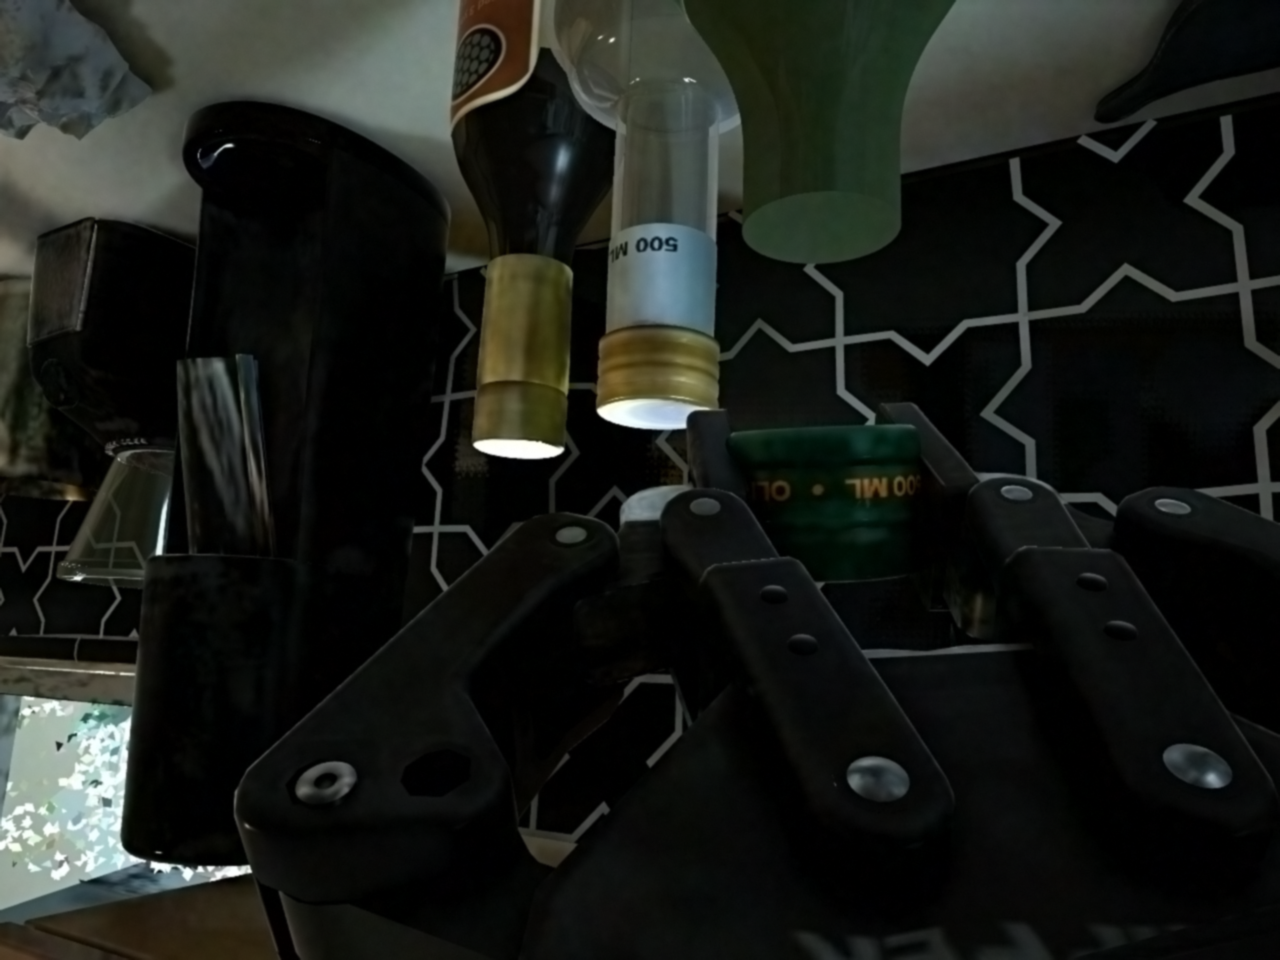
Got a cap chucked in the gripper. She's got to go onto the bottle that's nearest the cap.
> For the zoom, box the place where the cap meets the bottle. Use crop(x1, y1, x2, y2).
crop(500, 0, 1160, 660)
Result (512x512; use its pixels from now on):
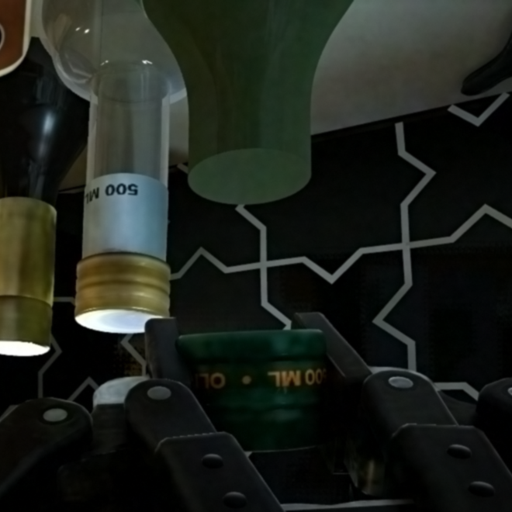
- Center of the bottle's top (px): (248, 178)
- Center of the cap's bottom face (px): (248, 332)
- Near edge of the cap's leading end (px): (249, 330)
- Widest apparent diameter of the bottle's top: 125 px
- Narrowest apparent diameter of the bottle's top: 56 px
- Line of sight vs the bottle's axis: 63.7 deg
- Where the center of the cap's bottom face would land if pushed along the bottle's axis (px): (249, 195)
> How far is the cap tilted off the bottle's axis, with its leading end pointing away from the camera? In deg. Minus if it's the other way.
-13.1
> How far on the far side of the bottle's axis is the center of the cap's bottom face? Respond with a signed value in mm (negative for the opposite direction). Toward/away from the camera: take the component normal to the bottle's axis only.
+7.7
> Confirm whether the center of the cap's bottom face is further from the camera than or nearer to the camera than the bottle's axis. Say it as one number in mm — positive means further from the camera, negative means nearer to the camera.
+7.7
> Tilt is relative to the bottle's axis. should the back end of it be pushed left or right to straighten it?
left
